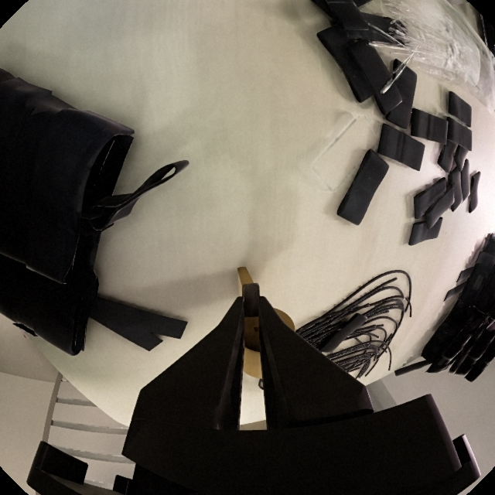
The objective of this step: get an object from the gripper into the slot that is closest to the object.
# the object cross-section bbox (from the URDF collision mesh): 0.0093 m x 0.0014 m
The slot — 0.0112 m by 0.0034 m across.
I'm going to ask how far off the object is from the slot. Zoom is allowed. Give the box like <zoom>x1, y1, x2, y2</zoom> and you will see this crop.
<zoom>200, 260, 300, 360</zoom>
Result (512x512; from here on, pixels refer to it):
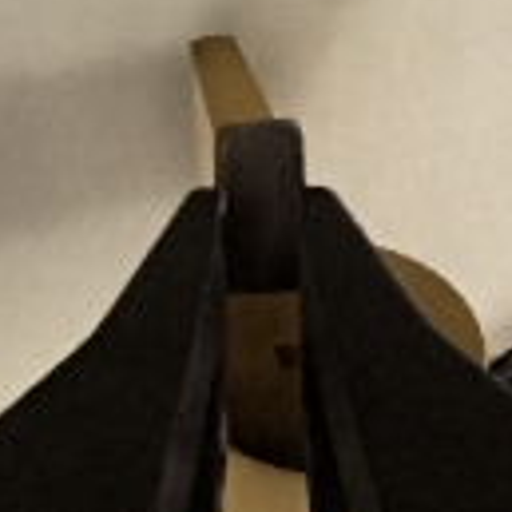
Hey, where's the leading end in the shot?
[262, 289]
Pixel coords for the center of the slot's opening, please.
[329, 347]
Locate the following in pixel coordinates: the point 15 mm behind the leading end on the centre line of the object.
[257, 169]
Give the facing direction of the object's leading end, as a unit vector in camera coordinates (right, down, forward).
[0.04, 0.92, 0.38]
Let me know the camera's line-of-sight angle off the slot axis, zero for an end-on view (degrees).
40.3
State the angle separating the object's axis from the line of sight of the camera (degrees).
50.2
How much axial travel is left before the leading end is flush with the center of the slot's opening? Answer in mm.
7.5 mm
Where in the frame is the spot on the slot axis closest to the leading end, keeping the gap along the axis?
[331, 301]
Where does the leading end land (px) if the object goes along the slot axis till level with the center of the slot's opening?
[263, 335]
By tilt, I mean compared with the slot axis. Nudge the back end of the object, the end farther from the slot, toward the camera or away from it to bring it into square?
Toward the camera
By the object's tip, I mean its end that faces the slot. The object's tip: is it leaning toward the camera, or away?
toward
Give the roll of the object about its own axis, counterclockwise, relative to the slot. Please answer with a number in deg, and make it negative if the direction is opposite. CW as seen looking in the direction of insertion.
-11.9
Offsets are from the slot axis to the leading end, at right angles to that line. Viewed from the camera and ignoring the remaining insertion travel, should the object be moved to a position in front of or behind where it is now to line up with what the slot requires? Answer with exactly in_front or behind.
in_front
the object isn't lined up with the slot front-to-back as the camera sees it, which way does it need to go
forward, toward the camera
